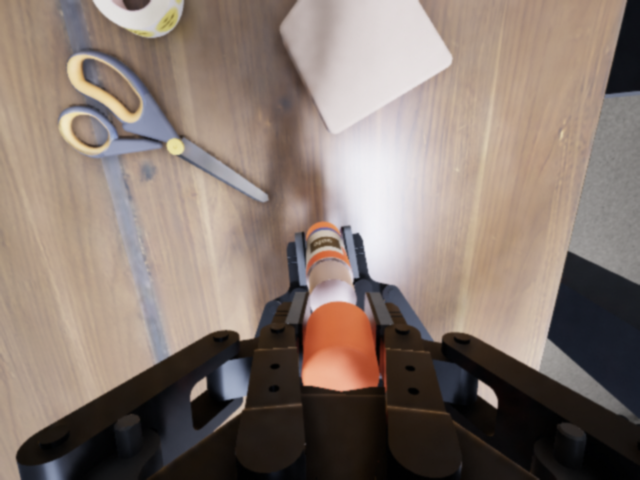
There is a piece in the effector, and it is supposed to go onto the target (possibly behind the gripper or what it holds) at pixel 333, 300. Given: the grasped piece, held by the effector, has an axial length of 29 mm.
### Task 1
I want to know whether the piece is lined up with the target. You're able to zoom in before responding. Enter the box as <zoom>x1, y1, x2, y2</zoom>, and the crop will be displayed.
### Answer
<zoom>260, 260, 420, 420</zoom>
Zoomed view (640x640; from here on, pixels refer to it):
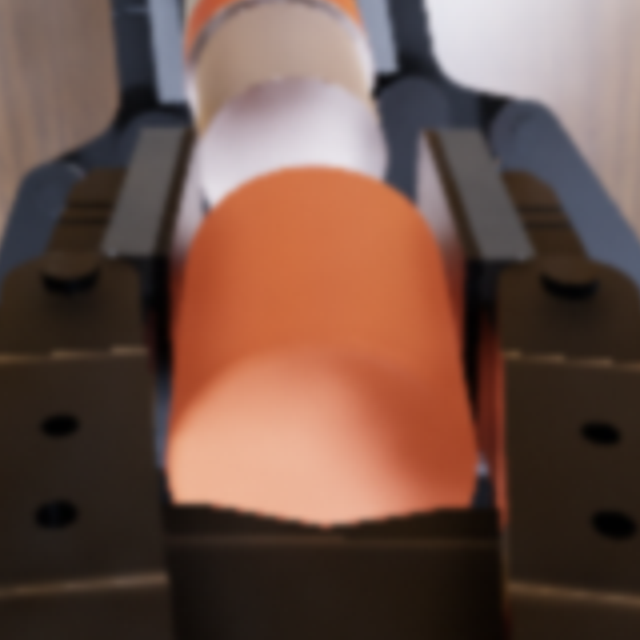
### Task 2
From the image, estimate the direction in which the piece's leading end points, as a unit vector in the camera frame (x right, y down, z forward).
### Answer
[0.03, -0.32, 0.95]
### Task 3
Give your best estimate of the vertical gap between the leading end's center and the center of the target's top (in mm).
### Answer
28 mm
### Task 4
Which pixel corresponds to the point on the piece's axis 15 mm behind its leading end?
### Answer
(317, 370)
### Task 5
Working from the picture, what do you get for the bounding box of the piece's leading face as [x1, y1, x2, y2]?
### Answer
[185, 164, 442, 384]
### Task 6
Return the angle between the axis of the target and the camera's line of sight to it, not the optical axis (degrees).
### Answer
30°
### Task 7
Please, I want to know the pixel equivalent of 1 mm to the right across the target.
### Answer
7.9
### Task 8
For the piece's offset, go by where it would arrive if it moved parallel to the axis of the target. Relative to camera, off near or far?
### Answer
Near
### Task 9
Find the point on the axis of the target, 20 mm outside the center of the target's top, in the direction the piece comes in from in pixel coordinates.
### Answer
(307, 253)
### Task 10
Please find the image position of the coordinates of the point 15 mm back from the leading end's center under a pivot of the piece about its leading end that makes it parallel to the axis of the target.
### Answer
(328, 371)
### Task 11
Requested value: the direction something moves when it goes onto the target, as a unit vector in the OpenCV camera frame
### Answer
[-0.04, -0.33, 0.94]
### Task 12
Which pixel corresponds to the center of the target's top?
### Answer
(292, 162)
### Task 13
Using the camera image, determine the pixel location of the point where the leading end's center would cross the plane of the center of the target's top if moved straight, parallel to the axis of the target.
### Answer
(292, 147)
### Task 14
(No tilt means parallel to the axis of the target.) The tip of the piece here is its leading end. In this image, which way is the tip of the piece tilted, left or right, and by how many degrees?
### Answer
Right, 4 degrees
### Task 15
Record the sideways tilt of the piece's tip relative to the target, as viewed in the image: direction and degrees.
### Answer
Right, 4°
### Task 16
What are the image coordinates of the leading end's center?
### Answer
(313, 278)
